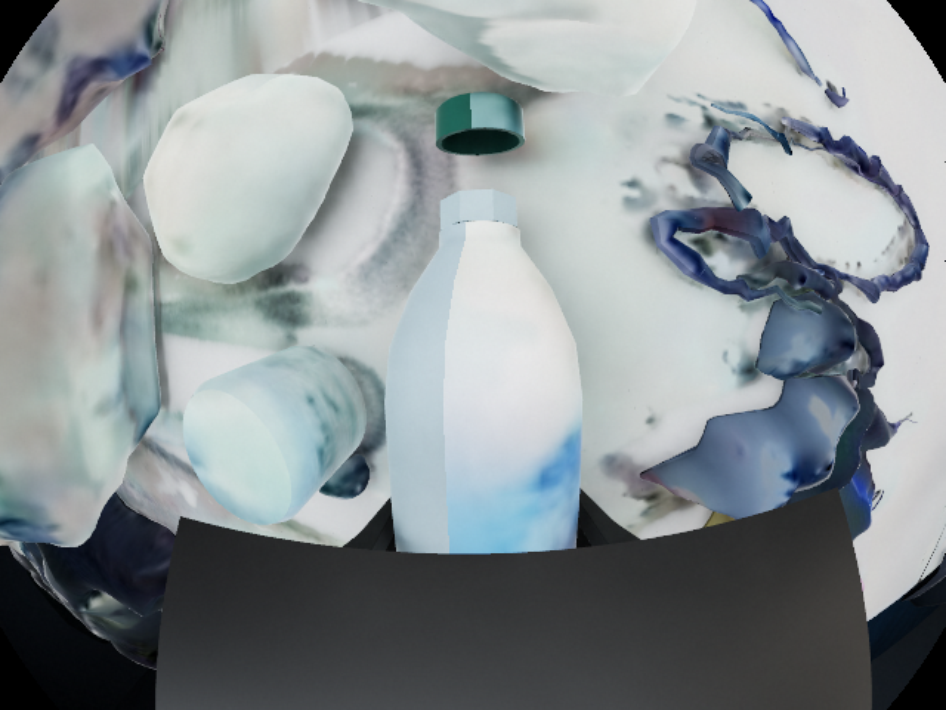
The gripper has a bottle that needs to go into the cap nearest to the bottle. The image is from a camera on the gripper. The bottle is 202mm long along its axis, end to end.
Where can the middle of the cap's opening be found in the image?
(480, 143)

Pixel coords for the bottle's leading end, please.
(478, 204)

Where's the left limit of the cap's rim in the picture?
(440, 145)

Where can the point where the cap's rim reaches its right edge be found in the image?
(520, 142)

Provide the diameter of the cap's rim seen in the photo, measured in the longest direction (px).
78 px

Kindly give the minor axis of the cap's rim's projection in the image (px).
25 px

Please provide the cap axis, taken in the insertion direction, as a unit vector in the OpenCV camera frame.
[-0.04, -0.97, -0.22]

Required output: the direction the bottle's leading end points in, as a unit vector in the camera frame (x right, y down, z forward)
[-0.02, -1.00, -0.02]

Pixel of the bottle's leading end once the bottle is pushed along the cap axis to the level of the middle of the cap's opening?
(475, 140)

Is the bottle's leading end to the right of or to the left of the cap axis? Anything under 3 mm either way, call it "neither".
neither

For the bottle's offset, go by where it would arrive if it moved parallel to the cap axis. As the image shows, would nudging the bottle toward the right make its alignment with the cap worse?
No

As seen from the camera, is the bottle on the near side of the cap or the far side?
near

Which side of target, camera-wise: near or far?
Near.

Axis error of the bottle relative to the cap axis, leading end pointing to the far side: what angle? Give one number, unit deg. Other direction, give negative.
11.7

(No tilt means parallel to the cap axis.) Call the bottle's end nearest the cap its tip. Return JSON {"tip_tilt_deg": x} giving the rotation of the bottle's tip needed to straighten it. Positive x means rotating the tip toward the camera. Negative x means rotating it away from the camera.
{"tip_tilt_deg": 11.7}

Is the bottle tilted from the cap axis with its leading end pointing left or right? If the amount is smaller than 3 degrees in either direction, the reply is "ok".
ok

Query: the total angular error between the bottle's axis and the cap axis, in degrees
11.7 degrees
